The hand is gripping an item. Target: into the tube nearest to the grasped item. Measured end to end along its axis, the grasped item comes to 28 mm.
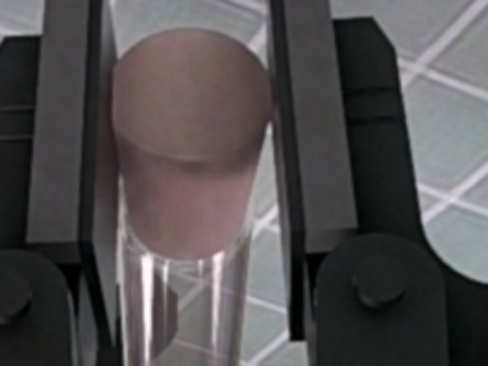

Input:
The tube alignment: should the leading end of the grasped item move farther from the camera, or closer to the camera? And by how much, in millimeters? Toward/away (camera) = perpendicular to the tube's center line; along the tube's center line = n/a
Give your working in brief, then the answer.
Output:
Leading end at (186, 213), tube at (185, 204)
Gap along the axis ≈ 2.5 mm
Pushed straight in, it lands at (186, 222)
Its miss has a component of 17.8 px closer to the camera
Scale that way ≈ 6.38 px/mm
Offset = 17.8 / 6.38 = 2.8 mm
=> 2.8 mm farther
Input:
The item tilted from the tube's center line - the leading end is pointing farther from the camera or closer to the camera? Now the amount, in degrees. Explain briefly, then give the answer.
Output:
Leading end at (186, 213)
20 mm back along its center line: (188, 127)
If it were straight, that would be at (188, 129)
The difference has a component of 2.0 px farther from the camera
At about 6.85 px/mm, that's 2.0 / 6.85 = 0.3 mm
Its back end leans asin(0.3 / 20) = 1° that way, so its leading end points closer to the camera
=> 1 degree closer
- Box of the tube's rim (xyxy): [122, 152, 247, 259]
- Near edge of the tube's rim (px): (183, 259)
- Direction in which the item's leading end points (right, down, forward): [0.00, 0.53, 0.85]
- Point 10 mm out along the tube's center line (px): (185, 165)
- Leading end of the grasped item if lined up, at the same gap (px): (185, 195)
